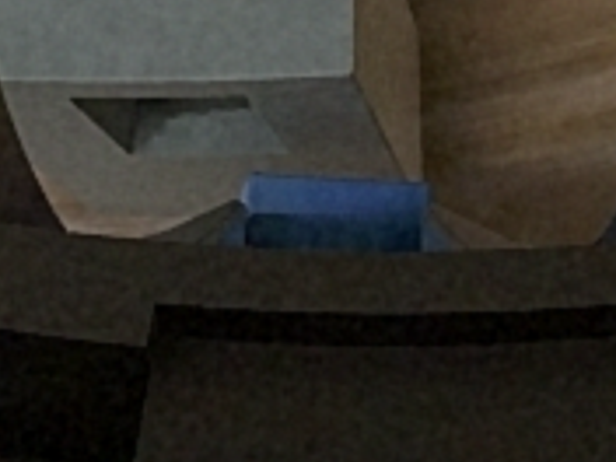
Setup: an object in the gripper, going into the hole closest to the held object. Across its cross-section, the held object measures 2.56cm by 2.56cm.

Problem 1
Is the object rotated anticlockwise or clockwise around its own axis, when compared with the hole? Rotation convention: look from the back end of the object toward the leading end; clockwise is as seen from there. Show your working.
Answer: Across its leading end, its midline runs from (241, 191) to (411, 201)
Matched to the hole, that would run from (243, 198) to (412, 194)
So it's rolled about 20° clockwise
Answer: Clockwise
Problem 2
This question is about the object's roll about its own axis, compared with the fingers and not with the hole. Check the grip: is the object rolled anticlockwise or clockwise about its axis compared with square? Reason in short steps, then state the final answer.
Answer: Across its leading end, its midline runs from (241, 191) to (411, 201)
Square in the fingers, that would run from (241, 194) to (413, 198)
So it's rolled about 9° clockwise
Answer: Clockwise
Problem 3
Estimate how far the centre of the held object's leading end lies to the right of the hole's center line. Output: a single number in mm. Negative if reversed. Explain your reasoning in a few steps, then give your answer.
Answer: Leading end at (327, 197), hole at (183, 128)
Gap along the axis ≈ 9.3 mm
Pushed straight in, it lands at (328, 141)
Its miss has a component of 145.9 px to the right
Scale that way ≈ 6.61 px/mm
Offset = 145.9 / 6.61 = 22.1 mm
Answer: 22.1
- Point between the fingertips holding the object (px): (326, 226)
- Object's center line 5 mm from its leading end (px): (326, 228)
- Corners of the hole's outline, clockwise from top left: (66, 96), (246, 95), (290, 154), (130, 155)
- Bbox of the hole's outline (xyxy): [66, 95, 290, 155]
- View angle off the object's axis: 76 degrees
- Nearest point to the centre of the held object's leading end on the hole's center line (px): (178, 185)
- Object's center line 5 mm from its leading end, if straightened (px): (326, 228)
